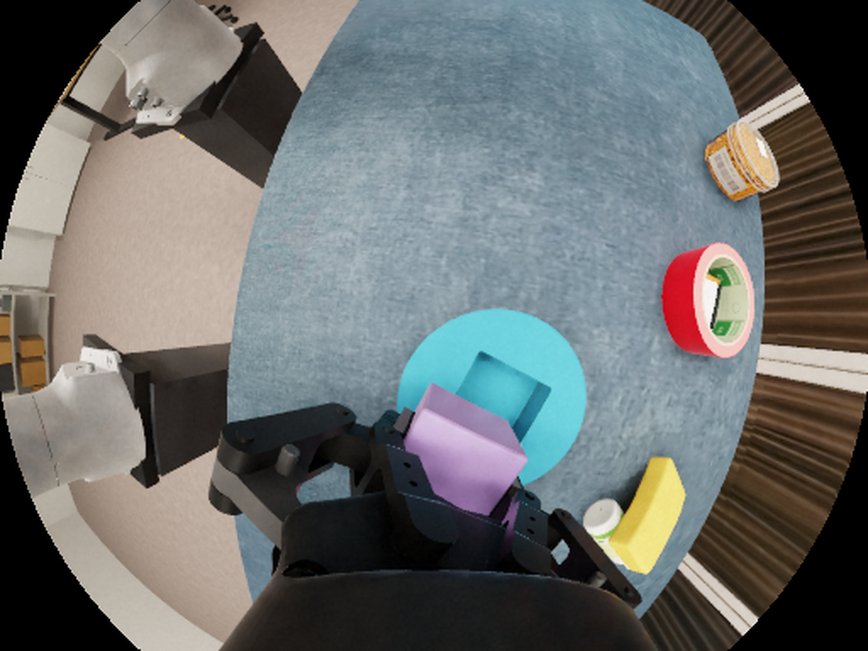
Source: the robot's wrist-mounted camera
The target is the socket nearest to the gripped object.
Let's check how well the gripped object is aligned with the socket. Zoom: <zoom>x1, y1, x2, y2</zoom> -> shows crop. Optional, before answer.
<zoom>300, 240, 600, 540</zoom>
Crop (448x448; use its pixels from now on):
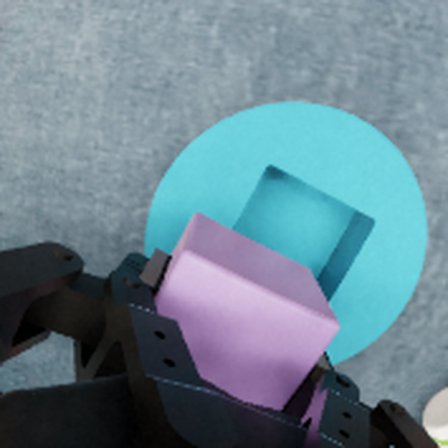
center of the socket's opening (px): [292, 251]
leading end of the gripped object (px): [221, 296]
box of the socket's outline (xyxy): [204, 162, 377, 329]
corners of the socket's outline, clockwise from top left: [268, 162], [377, 220], [311, 329], [204, 278]
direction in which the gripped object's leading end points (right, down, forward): [0.05, -0.02, 1.00]
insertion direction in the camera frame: [0.06, -0.02, 1.00]

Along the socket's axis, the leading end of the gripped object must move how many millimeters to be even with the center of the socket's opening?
Can't tell exactly from this far: roughly 5 to 26 mm. A closer look would settle it.

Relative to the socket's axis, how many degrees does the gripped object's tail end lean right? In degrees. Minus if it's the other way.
0

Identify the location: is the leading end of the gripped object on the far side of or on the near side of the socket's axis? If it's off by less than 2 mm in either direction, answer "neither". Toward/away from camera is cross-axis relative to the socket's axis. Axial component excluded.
far side

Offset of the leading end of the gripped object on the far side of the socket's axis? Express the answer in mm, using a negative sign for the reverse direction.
5.1
